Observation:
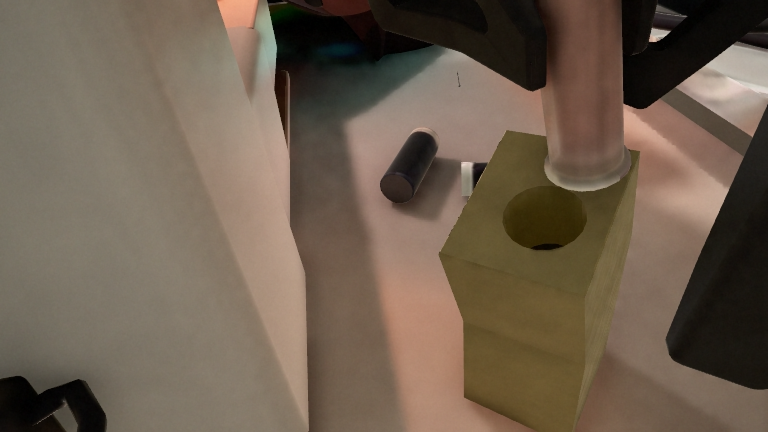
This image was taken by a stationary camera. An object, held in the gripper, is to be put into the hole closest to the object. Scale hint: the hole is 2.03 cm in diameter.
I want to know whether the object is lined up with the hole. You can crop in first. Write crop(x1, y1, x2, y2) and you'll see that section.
crop(438, 0, 768, 330)
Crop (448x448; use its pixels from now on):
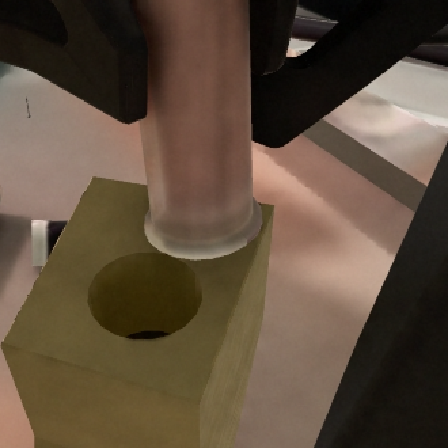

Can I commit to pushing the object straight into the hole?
Not yet. Tilt the object's back end 2.4 degrees right and 8.9 degrees closer to the camera, pivoting on its leading end. Move the object 10.3 mm left and 1.8 mm closer to the camera. Then push it straight in.

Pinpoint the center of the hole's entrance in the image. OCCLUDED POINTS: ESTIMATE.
[143, 294]

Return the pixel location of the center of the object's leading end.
[202, 226]

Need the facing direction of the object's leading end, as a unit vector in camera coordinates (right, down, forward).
[0.29, 0.72, 0.63]

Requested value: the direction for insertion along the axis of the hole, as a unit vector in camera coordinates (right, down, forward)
[0.28, 0.61, 0.74]

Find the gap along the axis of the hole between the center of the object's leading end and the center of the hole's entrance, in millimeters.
15.5 mm

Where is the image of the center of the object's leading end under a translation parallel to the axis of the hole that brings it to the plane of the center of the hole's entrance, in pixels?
[202, 283]
